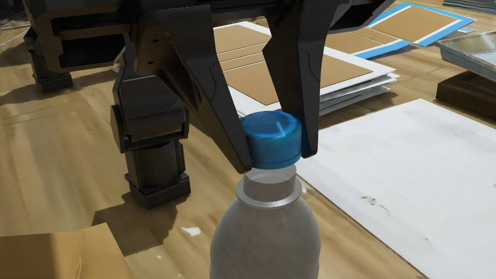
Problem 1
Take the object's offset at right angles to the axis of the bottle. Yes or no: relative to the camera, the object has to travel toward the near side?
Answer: Yes
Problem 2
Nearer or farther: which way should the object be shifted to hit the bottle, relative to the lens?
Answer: Nearer
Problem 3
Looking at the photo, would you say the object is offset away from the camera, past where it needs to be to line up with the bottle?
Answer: Yes
